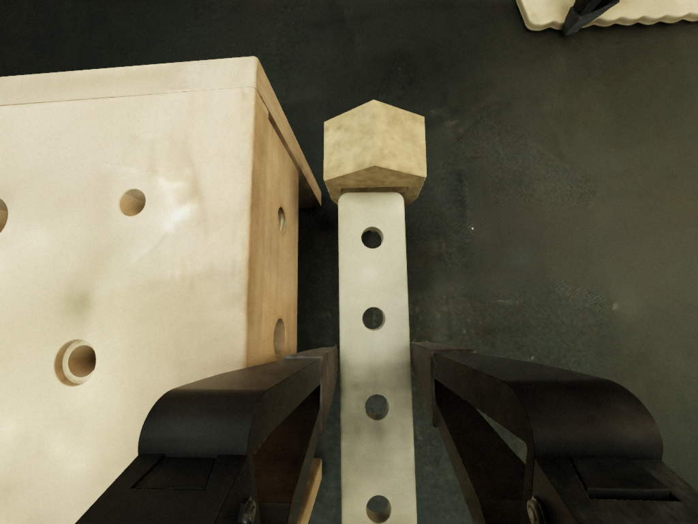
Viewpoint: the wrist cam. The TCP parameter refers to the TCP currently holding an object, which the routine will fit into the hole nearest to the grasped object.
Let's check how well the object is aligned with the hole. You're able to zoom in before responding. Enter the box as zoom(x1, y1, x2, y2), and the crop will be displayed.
zoom(210, 160, 490, 440)
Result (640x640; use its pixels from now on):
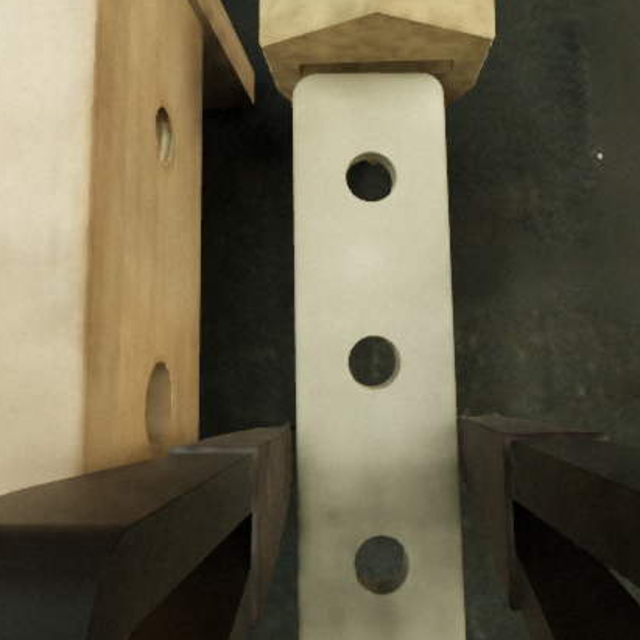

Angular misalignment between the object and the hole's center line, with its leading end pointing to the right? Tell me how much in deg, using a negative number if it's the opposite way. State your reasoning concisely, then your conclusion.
Leading end at [367, 76]
50 mm back along its center line: [374, 323]
If it were straight, that would be at [370, 323]
The difference has a component of 3.7 px to the right
At about 5.17 px/mm, that's 3.7 / 5.17 = 0.7 mm
Its rear end leans asin(0.7 / 50) = 1° that way, so its leading end points to the left
Final answer: -1

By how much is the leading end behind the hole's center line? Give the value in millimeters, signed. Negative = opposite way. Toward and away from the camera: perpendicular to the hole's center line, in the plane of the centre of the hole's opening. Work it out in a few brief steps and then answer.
Leading end at [367, 76], hole at [375, 68]
Gap along the axis ≈ 1.4 mm
Pushed straight in, it lands at [367, 69]
Its miss has a component of 0.8 px away from the viewer
Scale that way ≈ 1.87 px/mm
Offset = 0.8 / 1.87 = 0.4 mm
Final answer: 0.4

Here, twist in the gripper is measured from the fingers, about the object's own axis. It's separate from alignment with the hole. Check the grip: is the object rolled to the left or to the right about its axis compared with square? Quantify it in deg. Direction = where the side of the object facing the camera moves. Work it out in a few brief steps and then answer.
Across its leading end, its midline runs from [300, 76] to [434, 75]
Square in the fingers, that would run from [301, 78] to [435, 73]
So it's rolled about 6° to the right
Final answer: Right, 6°

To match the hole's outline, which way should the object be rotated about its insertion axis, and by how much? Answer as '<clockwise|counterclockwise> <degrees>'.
counterclockwise 6

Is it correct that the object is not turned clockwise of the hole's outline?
No
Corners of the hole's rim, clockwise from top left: [297, 64], [454, 59], [450, 72], [301, 77]
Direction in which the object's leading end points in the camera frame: [-0.01, -0.99, 0.14]
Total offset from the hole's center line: 1.7 mm
